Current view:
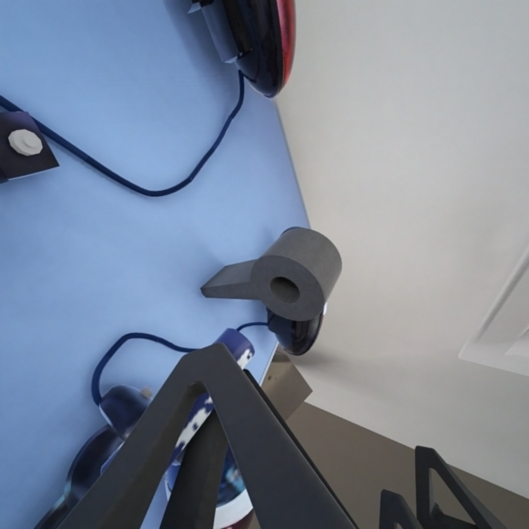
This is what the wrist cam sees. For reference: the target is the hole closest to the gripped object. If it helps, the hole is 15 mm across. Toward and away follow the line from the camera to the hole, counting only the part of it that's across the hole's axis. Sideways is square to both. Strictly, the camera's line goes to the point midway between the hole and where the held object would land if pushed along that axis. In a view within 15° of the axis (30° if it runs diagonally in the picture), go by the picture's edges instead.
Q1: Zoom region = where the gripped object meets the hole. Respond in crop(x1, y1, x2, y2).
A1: crop(180, 230, 320, 370)
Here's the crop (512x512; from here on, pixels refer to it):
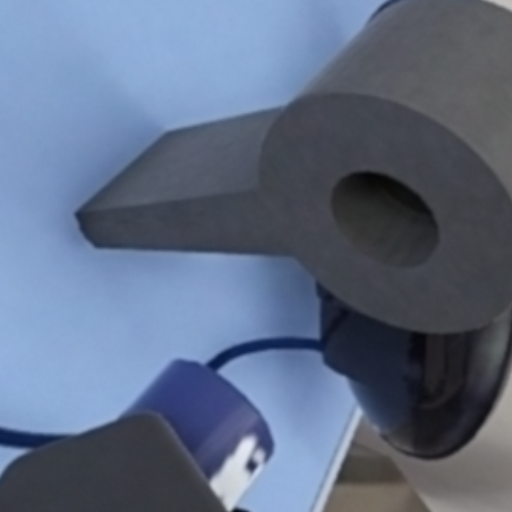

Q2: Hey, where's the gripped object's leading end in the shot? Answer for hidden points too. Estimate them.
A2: x=228, y=397

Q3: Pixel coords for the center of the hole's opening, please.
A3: x=383, y=220

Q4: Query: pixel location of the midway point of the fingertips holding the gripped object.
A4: x=137, y=489

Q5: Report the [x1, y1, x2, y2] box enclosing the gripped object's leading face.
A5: [176, 347, 283, 445]

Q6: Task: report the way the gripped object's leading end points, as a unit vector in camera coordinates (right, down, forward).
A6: [0.57, -0.59, 0.57]

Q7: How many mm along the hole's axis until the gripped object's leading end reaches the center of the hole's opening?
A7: 32 mm

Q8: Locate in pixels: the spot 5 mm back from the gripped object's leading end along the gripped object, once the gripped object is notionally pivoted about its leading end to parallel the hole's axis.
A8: x=200, y=434

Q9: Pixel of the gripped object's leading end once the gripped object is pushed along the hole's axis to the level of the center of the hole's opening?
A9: x=370, y=209

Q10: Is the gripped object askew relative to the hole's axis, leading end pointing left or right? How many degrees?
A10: 2.5 degrees right

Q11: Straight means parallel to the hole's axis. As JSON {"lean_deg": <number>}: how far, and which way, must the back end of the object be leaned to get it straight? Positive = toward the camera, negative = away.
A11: {"lean_deg": 8.8}

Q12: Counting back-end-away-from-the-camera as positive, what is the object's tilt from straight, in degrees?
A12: 8.8 degrees

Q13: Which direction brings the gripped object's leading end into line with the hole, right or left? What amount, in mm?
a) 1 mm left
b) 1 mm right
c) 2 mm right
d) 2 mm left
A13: c

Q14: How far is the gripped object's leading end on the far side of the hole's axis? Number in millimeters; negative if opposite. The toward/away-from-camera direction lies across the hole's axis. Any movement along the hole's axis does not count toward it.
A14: 0
